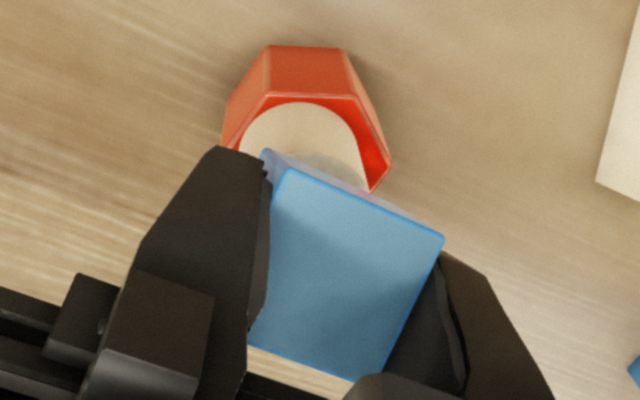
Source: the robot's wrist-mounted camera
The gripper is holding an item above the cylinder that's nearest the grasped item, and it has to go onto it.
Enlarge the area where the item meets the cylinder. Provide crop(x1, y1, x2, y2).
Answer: crop(130, 30, 500, 400)
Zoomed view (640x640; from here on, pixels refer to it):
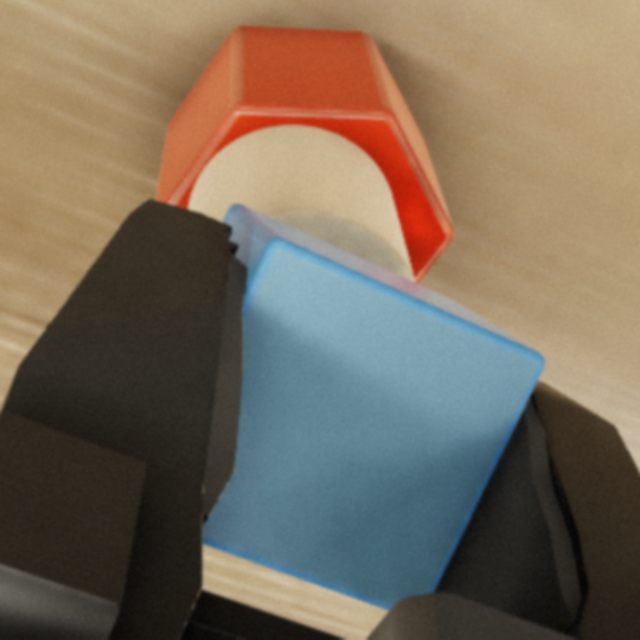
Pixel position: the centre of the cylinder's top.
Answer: (300, 322)
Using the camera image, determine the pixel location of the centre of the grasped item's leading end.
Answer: (296, 364)
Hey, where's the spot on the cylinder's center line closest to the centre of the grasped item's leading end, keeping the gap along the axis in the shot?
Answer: (304, 364)
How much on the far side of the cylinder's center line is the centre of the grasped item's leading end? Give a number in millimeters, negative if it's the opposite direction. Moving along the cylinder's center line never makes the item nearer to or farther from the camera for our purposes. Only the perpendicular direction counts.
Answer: -0.1
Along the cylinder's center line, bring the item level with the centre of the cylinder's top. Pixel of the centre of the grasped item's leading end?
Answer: (292, 322)
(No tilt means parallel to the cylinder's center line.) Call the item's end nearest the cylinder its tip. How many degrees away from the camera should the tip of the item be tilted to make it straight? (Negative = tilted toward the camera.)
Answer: -16°
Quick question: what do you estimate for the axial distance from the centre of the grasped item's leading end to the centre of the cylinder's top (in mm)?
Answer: 9.6
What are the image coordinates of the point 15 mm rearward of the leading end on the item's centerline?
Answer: (322, 399)
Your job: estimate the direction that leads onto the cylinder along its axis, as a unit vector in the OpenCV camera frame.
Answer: [-0.07, -0.47, 0.88]
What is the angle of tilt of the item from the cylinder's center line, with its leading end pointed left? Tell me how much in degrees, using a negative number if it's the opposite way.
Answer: +9
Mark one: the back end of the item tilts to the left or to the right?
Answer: right
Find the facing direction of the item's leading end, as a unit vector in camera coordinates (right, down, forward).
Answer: [-0.20, -0.18, 0.96]
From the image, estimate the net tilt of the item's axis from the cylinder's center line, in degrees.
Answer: 19
